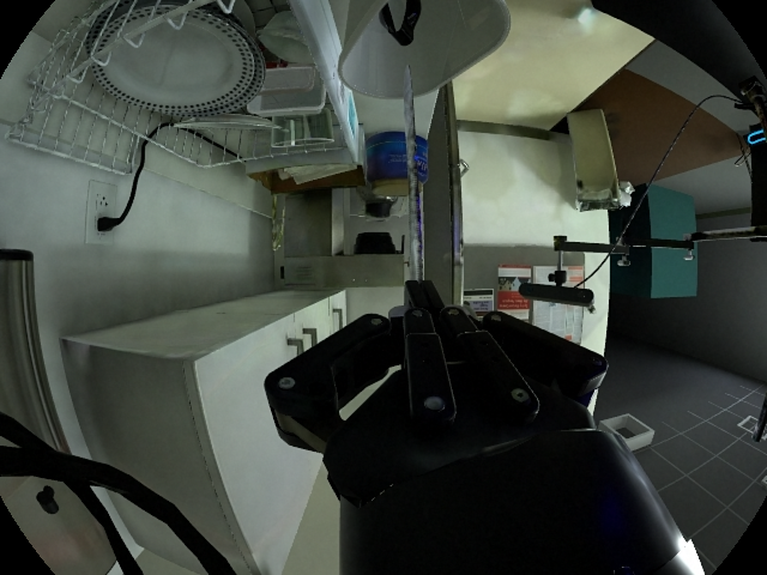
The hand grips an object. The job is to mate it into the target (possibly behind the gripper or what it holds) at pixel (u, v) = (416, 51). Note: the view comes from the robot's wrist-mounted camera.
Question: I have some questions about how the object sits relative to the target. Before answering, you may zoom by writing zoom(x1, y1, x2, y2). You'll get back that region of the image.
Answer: zoom(240, 0, 580, 340)
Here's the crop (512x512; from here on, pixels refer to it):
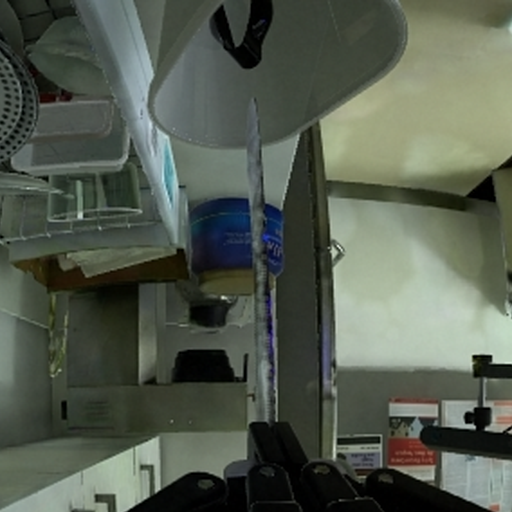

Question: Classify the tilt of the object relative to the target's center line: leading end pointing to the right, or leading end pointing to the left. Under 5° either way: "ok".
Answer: ok

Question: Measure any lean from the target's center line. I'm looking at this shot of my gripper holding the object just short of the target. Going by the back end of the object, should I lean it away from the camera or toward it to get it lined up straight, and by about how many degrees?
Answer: Away from the camera, 13°

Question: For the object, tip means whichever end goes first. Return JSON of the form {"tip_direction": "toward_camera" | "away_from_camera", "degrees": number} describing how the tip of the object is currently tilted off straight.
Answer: {"tip_direction": "away_from_camera", "degrees": 13}

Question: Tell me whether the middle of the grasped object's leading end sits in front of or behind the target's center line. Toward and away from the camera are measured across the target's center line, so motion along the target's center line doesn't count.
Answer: behind

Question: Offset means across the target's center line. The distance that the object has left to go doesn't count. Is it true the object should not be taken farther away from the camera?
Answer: Yes

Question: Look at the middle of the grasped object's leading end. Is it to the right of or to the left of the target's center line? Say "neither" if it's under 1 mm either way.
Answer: left

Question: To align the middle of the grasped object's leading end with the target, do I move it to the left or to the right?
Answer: right
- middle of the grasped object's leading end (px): (251, 99)
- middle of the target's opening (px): (266, 76)
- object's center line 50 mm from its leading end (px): (256, 158)
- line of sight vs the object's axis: 39°
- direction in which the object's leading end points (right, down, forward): [0.00, -0.99, 0.16]
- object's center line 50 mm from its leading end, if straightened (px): (255, 171)
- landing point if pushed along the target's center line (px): (251, 98)
